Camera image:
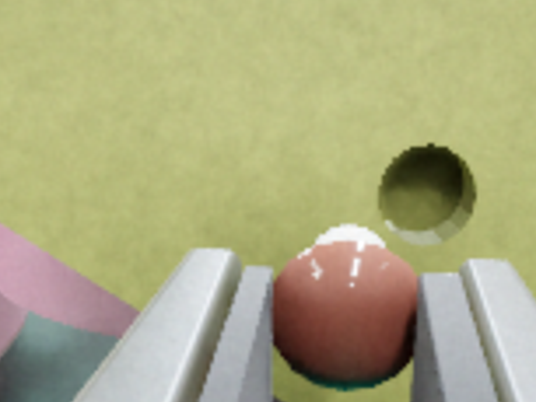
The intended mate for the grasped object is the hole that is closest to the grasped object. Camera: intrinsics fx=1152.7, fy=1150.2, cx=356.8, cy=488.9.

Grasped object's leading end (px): (349, 263)
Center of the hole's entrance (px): (427, 196)
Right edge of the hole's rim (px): (476, 195)
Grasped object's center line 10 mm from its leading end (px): (347, 321)
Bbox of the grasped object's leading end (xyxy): [308, 225, 390, 300]
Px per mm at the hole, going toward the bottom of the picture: 10.0
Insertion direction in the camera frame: [-0.08, -0.40, 0.91]
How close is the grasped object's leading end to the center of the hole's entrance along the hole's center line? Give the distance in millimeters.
Can't tell exactly when looking along the axis: roughly 13 to 27 mm. A look from the side would settle it.
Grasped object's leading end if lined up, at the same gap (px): (466, 241)
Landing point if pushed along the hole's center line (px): (331, 213)
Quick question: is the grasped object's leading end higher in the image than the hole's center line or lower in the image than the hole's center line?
Lower
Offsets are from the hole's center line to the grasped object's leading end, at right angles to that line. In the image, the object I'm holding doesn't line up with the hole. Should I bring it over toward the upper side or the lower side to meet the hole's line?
upper
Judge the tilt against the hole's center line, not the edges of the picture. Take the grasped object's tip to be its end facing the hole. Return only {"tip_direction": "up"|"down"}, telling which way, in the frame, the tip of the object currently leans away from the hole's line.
{"tip_direction": "up"}
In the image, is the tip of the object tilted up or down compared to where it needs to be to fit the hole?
up
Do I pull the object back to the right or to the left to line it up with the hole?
right
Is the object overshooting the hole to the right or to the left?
left
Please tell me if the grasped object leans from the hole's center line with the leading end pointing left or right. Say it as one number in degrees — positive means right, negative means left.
5
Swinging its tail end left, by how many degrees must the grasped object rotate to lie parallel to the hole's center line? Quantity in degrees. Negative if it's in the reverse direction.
-5
